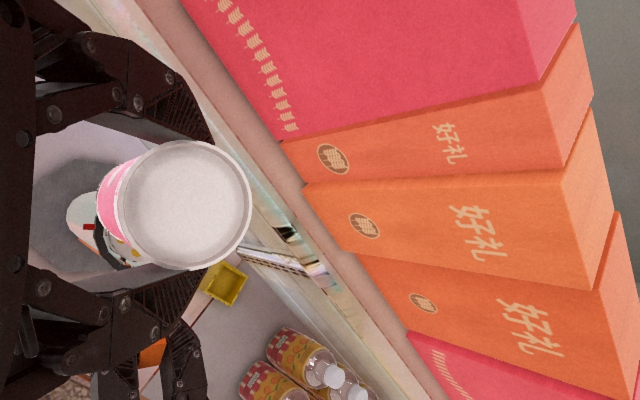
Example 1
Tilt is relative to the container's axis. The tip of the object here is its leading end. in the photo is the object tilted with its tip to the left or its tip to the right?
right

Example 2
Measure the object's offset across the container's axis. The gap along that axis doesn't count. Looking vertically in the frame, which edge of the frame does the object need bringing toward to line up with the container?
The bottom edge

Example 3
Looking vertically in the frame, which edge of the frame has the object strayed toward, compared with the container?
The top edge

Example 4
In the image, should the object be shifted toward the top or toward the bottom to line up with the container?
Toward the bottom

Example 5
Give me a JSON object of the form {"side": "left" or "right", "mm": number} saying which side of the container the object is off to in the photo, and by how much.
{"side": "left", "mm": 13.8}
